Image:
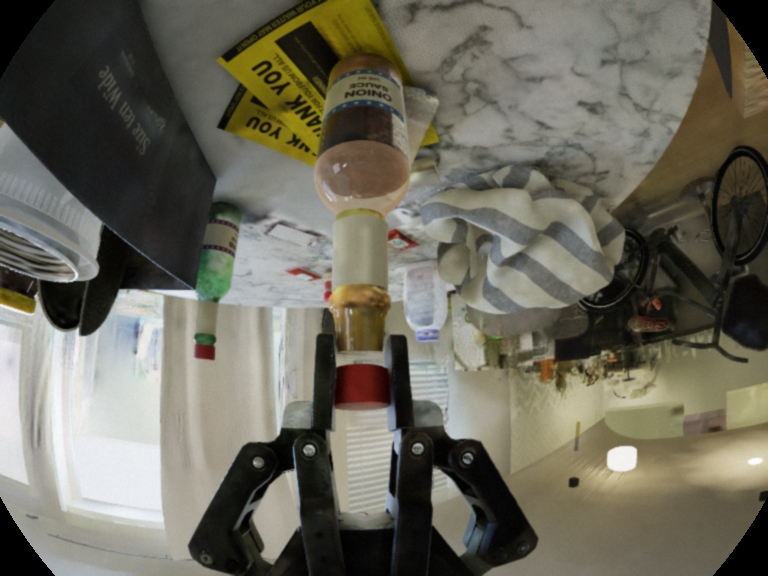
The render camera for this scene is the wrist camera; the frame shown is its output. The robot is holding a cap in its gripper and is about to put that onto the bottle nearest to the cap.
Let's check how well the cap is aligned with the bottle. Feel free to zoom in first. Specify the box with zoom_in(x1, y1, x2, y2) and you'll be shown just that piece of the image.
zoom_in(290, 330, 390, 430)
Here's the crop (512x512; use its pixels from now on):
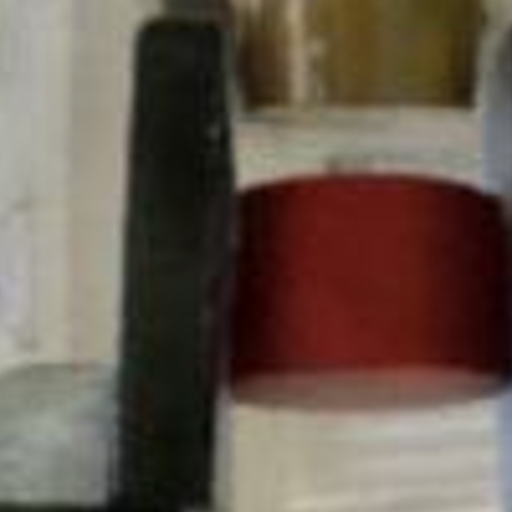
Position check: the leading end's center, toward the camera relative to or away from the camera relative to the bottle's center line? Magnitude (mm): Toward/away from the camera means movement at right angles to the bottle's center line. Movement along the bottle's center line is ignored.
Can't tell exactly from this view: somewhere between 13 mm toward and 10 mm away. A closer look or another angle would help.
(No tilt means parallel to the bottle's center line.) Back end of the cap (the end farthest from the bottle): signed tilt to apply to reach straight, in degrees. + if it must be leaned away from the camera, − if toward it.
15°
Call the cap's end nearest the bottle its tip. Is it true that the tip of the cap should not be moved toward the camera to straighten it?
No
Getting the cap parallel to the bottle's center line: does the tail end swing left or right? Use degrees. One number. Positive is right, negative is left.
0
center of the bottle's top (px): (360, 114)
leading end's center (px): (358, 214)
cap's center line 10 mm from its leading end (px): (361, 336)
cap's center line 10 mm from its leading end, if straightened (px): (360, 338)
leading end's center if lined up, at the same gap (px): (361, 214)
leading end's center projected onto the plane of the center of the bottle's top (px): (357, 116)
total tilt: 15°
